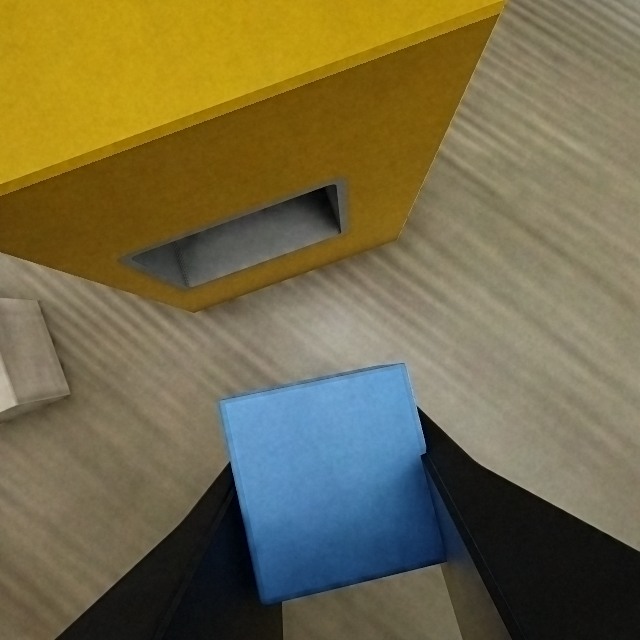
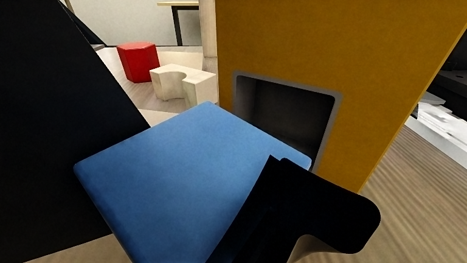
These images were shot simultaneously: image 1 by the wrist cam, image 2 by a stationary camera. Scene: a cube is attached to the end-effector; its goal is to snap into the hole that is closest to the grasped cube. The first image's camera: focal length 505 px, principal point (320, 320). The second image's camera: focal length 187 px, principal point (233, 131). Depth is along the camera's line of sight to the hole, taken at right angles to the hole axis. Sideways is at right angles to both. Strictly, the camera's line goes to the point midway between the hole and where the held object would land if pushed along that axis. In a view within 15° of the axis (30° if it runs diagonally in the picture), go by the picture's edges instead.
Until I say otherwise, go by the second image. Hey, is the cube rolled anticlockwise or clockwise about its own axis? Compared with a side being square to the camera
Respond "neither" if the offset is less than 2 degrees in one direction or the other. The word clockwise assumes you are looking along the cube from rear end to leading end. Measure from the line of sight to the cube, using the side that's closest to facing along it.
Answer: anticlockwise
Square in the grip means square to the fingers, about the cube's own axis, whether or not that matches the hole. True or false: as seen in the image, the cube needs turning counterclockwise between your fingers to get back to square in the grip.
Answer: True
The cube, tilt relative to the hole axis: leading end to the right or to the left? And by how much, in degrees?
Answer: right, 8 degrees
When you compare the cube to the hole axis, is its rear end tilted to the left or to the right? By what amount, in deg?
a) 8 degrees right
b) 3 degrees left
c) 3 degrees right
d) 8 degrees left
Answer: d
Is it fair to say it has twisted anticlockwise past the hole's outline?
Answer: No
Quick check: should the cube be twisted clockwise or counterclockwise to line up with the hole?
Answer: counterclockwise
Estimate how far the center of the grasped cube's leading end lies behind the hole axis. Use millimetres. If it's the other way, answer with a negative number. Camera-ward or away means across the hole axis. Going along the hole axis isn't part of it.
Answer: -4.3
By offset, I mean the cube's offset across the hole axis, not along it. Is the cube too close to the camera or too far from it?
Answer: Too close
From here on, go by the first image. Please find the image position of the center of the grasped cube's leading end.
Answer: (310, 379)
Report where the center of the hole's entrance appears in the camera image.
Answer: (252, 243)
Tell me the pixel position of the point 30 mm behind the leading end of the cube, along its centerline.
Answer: (344, 551)
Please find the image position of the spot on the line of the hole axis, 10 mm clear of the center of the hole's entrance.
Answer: (269, 292)
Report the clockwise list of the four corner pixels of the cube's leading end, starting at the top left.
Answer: (214, 400), (236, 393), (379, 364), (410, 361)
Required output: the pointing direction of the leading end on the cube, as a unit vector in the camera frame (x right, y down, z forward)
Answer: [-0.20, -0.98, 0.10]
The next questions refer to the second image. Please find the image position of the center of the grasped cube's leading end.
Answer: (244, 165)
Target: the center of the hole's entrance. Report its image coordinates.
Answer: (274, 125)
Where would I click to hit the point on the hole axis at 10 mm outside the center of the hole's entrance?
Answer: (263, 138)
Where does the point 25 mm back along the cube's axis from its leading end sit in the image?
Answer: (163, 238)
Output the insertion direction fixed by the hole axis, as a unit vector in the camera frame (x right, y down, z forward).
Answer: [0.53, -0.50, 0.69]
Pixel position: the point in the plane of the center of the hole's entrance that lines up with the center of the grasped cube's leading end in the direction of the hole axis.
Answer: (281, 118)
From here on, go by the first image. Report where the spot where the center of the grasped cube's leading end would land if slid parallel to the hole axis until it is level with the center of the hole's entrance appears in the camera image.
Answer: (260, 235)
